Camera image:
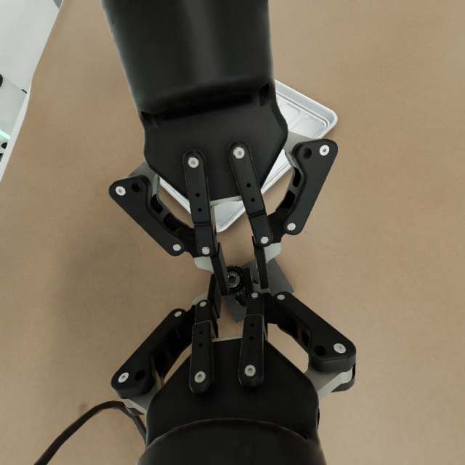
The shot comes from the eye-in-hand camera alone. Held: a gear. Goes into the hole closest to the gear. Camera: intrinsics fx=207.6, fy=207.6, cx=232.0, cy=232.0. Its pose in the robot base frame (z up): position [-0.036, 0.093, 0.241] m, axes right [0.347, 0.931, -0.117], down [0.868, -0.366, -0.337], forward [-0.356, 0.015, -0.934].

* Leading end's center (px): [233, 281]
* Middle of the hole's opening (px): [247, 291]
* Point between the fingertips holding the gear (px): [232, 278]
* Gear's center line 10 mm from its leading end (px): [232, 279]
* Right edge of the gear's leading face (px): [247, 281]
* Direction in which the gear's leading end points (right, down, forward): [0.15, 0.41, 0.90]
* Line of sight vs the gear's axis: 14°
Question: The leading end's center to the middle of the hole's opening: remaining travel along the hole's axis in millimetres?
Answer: Can't tell exactly when looking along the axis: probably 0 to 23 mm. A look from the side would help.
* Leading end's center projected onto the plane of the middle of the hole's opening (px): [235, 283]
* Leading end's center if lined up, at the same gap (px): [247, 290]
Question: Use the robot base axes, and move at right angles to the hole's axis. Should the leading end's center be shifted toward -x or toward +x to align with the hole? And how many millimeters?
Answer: +x, 12.9 mm
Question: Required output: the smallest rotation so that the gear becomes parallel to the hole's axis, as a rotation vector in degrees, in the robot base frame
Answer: [0, 5, 0]
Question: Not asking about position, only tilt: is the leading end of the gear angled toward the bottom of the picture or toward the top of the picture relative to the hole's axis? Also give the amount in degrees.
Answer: Down, 5°
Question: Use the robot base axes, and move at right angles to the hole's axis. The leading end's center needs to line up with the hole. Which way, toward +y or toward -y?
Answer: +y
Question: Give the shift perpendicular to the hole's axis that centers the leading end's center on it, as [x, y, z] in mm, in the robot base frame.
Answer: [12.9, 9.3, 0.0]
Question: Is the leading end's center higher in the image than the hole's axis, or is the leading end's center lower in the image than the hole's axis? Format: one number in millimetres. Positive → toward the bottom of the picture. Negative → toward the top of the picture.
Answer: -8.9
